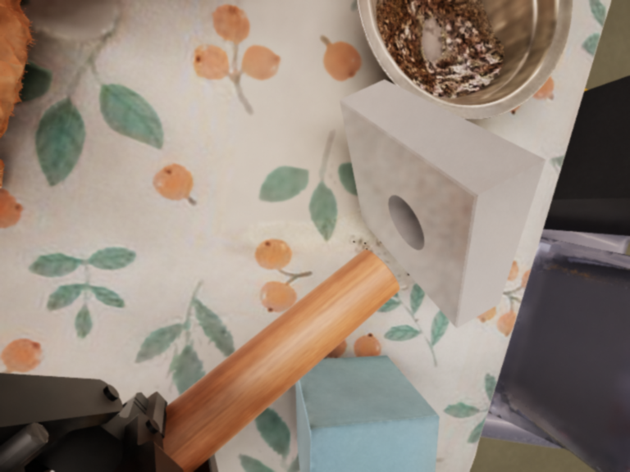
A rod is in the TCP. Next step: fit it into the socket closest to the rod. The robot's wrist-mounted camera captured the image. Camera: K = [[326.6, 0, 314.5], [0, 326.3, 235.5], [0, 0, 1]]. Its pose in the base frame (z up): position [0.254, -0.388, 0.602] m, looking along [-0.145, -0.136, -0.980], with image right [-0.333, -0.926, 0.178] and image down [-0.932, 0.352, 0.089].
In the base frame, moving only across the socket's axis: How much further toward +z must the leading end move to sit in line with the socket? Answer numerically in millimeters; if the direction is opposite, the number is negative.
-7
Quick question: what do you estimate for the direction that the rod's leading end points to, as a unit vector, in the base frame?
[0.28, -0.96, -0.06]
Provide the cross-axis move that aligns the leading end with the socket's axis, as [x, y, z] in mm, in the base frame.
[13.0, 1.4, -6.5]
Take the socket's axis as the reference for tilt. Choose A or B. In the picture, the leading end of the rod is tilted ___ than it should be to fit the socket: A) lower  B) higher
B
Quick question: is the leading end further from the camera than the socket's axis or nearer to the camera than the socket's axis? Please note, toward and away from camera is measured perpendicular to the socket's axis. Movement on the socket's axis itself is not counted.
nearer
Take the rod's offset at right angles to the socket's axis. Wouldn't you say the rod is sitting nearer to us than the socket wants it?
Yes
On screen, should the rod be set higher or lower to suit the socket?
higher
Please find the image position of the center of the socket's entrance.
(405,222)
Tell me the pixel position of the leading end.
(381,269)
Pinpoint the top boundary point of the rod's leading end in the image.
(363,248)
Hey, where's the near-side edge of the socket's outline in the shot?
(416,215)
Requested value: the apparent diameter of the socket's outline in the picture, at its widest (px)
61 px
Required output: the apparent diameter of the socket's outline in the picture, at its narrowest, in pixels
23 px
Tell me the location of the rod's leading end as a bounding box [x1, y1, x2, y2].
[363, 248, 400, 290]
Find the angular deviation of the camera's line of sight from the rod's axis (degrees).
76.2 degrees
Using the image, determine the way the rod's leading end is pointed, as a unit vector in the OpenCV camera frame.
[0.78, -0.61, 0.15]
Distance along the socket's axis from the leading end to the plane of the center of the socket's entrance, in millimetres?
23 mm
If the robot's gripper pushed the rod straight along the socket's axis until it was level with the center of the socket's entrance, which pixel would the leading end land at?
(421,247)
